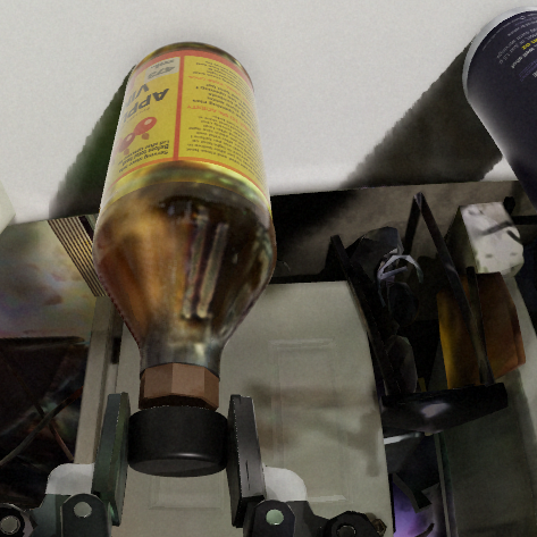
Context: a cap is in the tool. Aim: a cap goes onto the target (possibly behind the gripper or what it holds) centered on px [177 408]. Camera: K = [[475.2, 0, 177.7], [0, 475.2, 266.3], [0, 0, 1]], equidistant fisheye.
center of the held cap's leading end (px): (178, 421)
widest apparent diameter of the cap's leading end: 98 px
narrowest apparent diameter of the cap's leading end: 30 px
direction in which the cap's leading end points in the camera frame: [0.02, -0.80, 0.60]
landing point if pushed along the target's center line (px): (178, 410)
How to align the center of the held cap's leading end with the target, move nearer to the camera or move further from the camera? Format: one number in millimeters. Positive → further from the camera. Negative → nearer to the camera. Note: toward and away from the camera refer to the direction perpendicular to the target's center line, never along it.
-2.6
